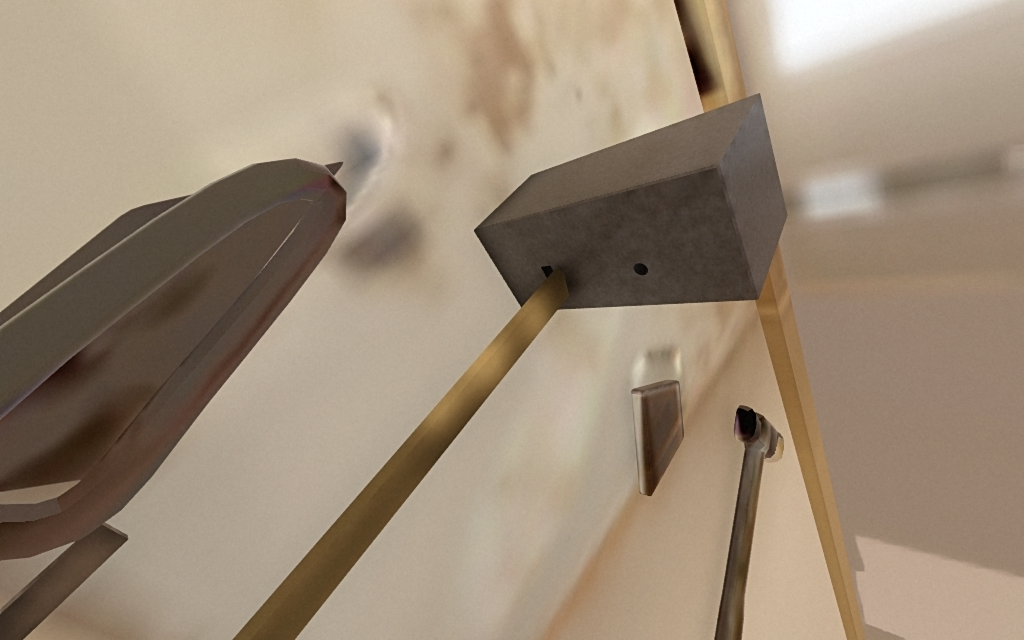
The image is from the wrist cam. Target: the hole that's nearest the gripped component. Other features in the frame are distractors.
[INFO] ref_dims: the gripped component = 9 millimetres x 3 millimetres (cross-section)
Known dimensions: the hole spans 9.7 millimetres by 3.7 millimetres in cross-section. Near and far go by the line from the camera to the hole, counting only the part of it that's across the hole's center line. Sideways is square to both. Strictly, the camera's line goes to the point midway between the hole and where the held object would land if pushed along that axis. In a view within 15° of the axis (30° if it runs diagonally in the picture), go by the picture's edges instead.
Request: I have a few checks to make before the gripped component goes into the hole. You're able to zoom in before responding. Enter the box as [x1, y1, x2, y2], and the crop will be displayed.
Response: [480, 250, 600, 370]
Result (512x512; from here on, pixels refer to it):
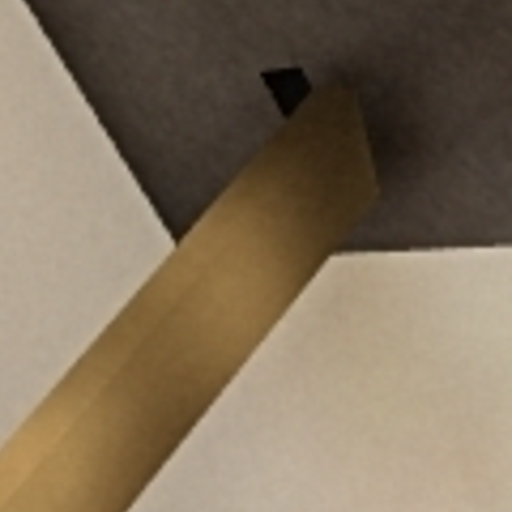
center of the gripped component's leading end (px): [349, 139]
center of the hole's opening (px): [310, 125]
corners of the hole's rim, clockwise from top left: [258, 72], [299, 66], [361, 178], [320, 181]
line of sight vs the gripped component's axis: 50°
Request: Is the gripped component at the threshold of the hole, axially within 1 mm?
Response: yes
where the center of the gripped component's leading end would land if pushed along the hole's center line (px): [352, 136]
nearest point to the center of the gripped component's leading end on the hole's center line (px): [307, 128]
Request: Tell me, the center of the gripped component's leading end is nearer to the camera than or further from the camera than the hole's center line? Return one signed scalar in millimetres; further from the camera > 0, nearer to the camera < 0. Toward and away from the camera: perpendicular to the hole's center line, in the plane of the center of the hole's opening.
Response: -1.8
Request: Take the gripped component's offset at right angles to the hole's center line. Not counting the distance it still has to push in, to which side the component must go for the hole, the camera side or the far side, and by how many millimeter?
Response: To the far side, 1.8 mm.
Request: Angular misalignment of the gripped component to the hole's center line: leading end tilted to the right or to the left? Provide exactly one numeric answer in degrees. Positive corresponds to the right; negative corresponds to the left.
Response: 2
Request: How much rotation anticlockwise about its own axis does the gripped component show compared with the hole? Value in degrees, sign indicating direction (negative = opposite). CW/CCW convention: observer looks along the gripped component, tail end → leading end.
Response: -16
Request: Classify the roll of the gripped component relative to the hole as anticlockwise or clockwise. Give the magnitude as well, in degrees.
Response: clockwise, 16°
